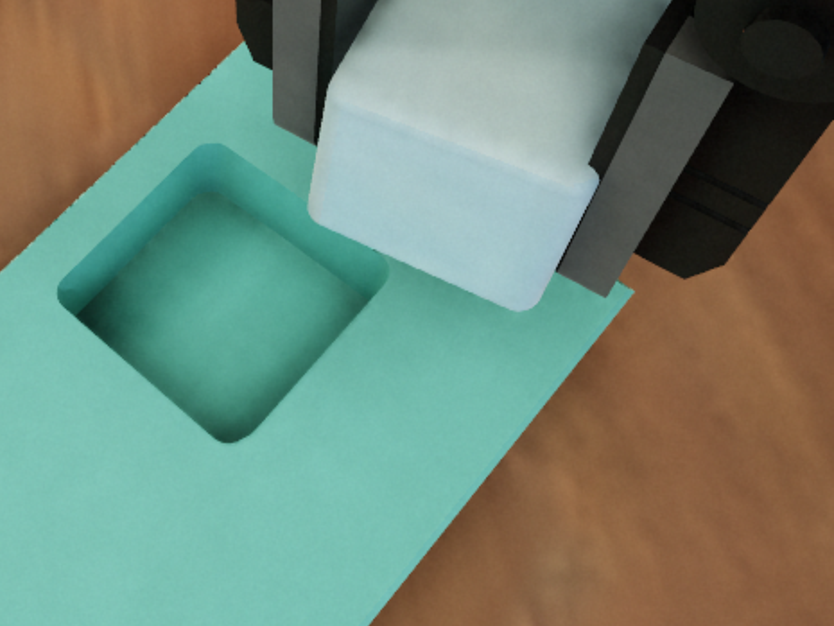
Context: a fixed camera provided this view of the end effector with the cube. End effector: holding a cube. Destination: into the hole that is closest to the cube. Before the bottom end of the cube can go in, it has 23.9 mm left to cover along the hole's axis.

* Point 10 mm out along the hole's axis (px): (225, 246)
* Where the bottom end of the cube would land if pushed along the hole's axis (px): (420, 269)
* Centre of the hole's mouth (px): (222, 281)
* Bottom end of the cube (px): (461, 174)
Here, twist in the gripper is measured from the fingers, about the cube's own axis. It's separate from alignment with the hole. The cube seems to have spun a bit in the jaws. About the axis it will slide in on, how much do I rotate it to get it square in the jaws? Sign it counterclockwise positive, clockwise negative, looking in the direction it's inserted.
-6°
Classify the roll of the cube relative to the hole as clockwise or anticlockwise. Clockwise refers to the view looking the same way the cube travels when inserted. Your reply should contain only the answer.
Anticlockwise
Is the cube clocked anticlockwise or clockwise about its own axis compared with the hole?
Anticlockwise
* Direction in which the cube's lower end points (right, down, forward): [0.08, 0.51, 0.86]
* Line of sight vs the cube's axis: 34°
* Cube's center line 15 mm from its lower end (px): (484, 87)
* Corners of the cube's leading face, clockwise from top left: (403, 46), (621, 128), (529, 324), (298, 222)
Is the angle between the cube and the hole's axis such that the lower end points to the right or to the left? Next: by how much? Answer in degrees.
Right, 4°
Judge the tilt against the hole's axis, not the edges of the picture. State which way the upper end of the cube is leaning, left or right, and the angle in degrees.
Left, 4 degrees
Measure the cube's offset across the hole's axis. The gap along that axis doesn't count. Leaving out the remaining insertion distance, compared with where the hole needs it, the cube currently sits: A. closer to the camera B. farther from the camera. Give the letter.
B
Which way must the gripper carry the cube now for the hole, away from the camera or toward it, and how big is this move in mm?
Toward the camera, 8.4 mm.
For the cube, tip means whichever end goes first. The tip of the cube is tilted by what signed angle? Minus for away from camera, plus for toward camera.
+3°
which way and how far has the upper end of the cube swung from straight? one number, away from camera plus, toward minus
+3°
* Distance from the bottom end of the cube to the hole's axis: 24.4 mm
